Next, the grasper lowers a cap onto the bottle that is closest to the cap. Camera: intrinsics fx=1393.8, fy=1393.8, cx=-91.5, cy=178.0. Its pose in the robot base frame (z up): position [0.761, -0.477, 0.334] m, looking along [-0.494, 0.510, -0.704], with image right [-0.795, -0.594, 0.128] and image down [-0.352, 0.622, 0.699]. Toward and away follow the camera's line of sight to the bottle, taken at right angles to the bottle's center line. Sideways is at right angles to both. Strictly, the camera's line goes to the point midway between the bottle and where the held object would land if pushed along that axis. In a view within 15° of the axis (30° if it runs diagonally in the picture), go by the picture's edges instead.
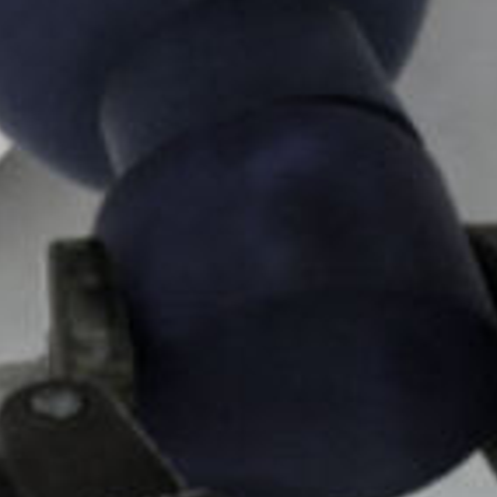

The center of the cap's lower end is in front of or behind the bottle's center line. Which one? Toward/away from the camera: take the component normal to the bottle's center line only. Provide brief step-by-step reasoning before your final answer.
Leading end at [265, 231], bottle at [282, 205]
Gap along the axis ≈ 5.7 mm
Pushed straight on, it lands at [251, 198]
Its miss has a component of 18.2 px toward the viewer
Scale that way ≈ 5.17 px/mm
Offset = 18.2 / 5.17 = 3.5 mm
Answer: in front
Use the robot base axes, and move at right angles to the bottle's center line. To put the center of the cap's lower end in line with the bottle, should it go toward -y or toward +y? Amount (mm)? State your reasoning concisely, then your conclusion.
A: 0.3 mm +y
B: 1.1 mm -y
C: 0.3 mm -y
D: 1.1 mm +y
Move to the right ≈ 3.1 mm, along [-0.46, -0.89, 0.00]
Move away from the viewer ≈ 3.5 mm, along [-0.89, 0.46, 0.00]
y: 3.1 × -0.89 + 3.5 × 0.46 = -1.1 mm
Answer: B
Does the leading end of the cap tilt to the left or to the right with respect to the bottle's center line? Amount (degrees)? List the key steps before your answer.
Leading end at [265, 231]
20 mm back along its center line: [295, 362]
If it were straight, that would be at [321, 362]
The difference has a component of 22.9 px to the left
At about 9.25 px/mm, that's 22.9 / 9.25 = 2.5 mm
Its tail end leans asin(2.5 / 20) = 7° that way, so its leading end points to the right
Answer: 7° right
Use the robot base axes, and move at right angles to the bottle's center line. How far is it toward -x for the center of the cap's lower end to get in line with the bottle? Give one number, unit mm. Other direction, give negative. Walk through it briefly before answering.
Move to the right ≈ 3.1 mm, along [-0.46, -0.89, 0.00]
Move away from the viewer ≈ 3.5 mm, along [-0.89, 0.46, 0.00]
x: 3.1 × -0.46 + 3.5 × -0.89 = -4.5 mm
Answer: +4.5
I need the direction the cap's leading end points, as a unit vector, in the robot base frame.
[-0.12, -0.07, -0.99]
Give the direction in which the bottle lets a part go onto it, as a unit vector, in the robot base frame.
[0.00, 0.00, -1.00]
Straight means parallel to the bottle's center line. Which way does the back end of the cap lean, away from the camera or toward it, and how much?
Toward the camera, 4 degrees.
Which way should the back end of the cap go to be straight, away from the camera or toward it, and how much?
Away from the camera, 4 degrees.
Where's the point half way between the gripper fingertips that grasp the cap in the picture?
[268, 297]
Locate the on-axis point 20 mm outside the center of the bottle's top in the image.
[337, 329]
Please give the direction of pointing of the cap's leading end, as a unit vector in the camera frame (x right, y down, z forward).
[0.02, -0.69, 0.72]
